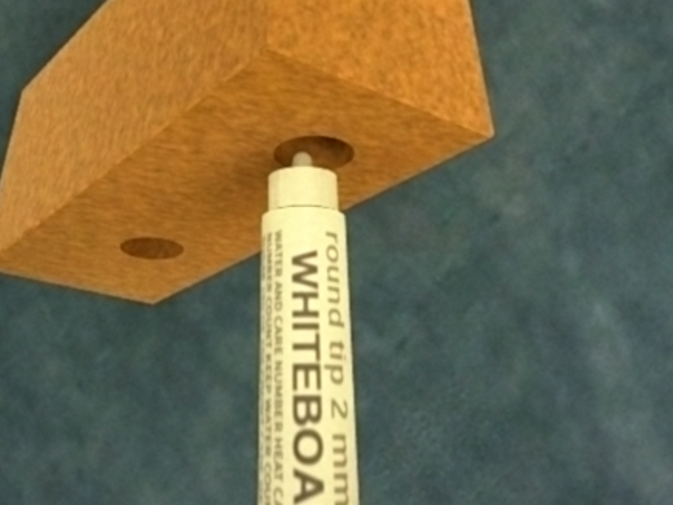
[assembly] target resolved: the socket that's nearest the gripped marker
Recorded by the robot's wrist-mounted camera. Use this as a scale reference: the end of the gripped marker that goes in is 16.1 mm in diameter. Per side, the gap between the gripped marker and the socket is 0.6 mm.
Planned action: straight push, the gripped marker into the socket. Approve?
No. Tilt the gripped marker's rear end 7° toward the camera, pivoting on its leading end. Shift the gripped marker 2.4 mm right and 6.6 mm away from the camera. Then push it straight in.
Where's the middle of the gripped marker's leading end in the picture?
[302, 152]
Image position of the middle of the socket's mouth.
[313, 154]
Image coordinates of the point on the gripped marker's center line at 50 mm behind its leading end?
[307, 444]
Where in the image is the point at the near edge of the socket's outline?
[313, 135]
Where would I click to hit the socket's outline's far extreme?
[314, 171]
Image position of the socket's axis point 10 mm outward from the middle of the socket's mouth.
[315, 200]
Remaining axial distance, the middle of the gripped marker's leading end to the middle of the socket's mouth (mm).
2.8 mm
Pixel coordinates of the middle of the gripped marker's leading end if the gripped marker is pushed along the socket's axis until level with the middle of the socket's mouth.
[301, 140]
